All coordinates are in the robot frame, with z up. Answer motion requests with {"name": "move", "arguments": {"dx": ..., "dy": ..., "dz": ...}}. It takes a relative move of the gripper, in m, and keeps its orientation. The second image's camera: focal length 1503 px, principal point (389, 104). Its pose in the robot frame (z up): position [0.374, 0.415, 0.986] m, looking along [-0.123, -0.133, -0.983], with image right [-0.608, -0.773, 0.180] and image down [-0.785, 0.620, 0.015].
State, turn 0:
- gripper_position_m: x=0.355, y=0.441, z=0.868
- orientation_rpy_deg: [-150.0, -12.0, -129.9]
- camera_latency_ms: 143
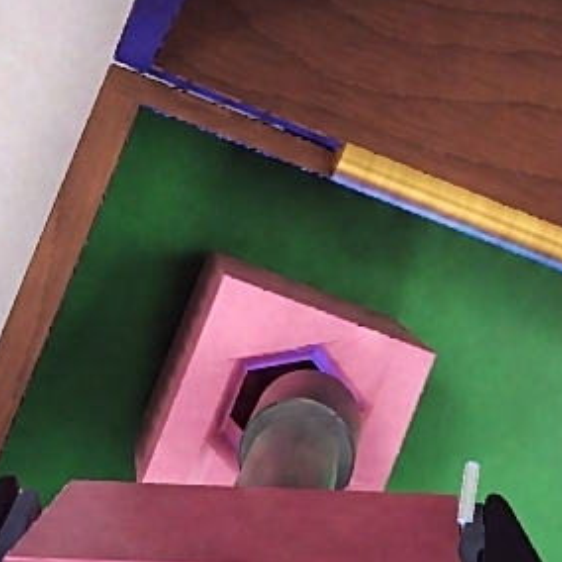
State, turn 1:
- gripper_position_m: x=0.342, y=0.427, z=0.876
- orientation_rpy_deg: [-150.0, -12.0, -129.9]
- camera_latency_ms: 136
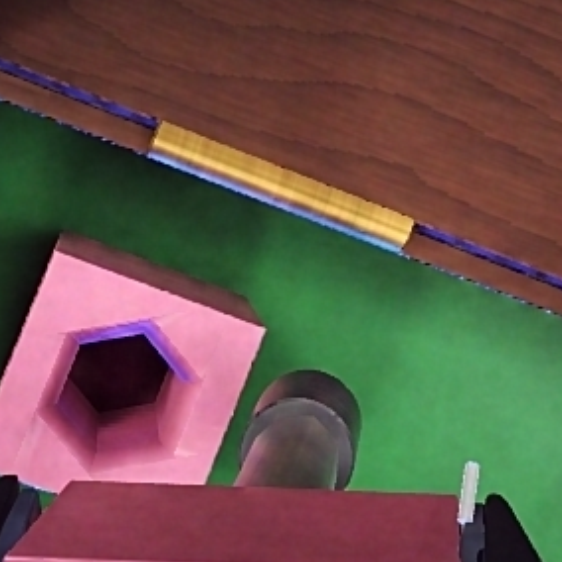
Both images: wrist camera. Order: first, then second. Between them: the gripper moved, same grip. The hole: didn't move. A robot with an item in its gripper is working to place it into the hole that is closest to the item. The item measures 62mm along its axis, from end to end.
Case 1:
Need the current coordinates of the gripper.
x=0.342, y=0.427, z=0.876
